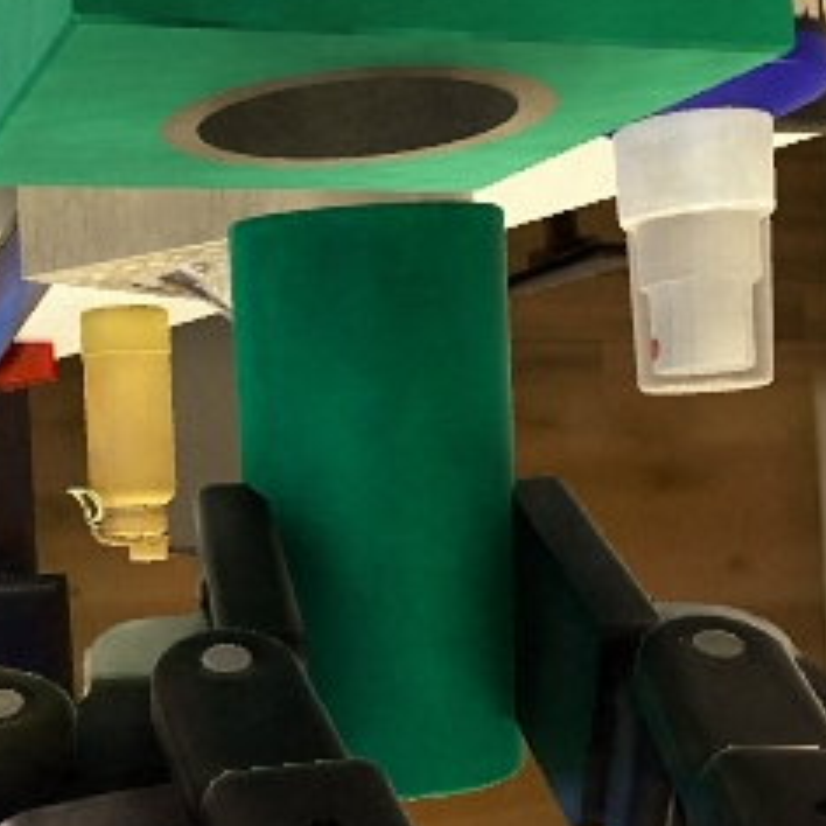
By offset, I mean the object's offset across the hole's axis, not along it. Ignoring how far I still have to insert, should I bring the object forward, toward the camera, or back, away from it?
I should bring it back.
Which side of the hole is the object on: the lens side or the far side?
the lens side
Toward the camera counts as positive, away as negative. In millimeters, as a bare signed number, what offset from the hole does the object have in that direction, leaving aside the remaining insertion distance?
3.2
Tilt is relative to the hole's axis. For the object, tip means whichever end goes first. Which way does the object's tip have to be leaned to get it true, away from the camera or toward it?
Away
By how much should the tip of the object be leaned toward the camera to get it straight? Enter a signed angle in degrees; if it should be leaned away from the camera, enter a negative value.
-6°
